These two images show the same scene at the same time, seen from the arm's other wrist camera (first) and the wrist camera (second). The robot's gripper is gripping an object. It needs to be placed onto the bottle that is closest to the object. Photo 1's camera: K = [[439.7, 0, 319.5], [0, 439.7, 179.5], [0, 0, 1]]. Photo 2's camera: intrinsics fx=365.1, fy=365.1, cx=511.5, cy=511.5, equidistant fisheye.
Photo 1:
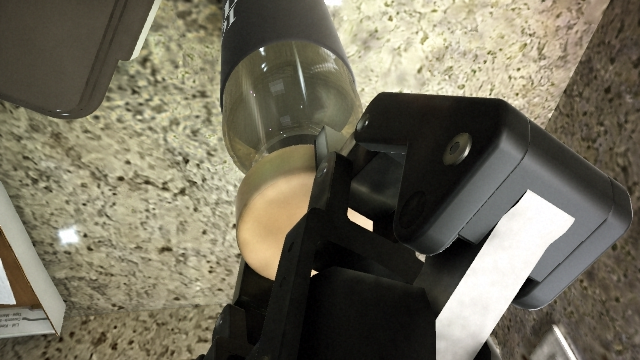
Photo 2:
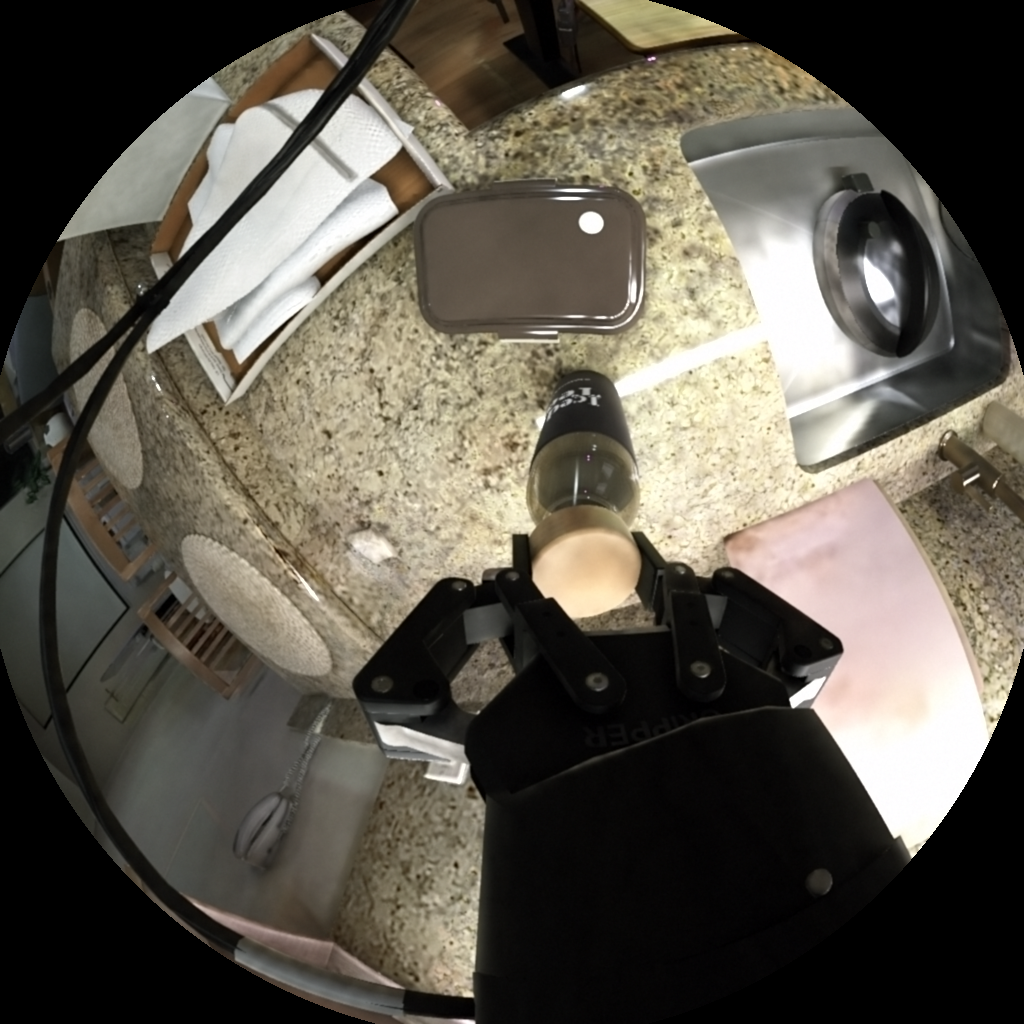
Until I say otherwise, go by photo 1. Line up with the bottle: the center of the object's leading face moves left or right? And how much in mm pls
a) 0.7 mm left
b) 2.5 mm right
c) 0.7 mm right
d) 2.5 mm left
b
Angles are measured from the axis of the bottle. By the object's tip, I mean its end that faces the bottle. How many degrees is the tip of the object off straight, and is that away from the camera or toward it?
11°, away from the camera
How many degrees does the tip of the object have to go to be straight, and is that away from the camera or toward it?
11°, toward the camera
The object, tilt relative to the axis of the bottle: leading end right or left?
left
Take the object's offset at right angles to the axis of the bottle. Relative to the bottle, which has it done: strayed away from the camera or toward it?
toward
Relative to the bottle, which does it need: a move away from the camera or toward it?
away
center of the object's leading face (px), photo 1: [300, 201]
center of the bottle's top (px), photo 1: [301, 169]
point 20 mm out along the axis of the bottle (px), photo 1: [306, 203]
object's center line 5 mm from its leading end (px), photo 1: [302, 208]
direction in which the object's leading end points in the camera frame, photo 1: [-0.19, -0.50, 0.84]
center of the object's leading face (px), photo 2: [578, 549]
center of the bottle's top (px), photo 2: [581, 529]
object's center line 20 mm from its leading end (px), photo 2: [585, 577]
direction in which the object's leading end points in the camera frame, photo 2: [-0.01, -0.51, 0.86]
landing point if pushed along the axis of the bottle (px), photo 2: [580, 525]
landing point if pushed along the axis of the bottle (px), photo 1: [294, 168]
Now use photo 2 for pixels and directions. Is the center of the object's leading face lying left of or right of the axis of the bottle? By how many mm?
left, 0.7 mm
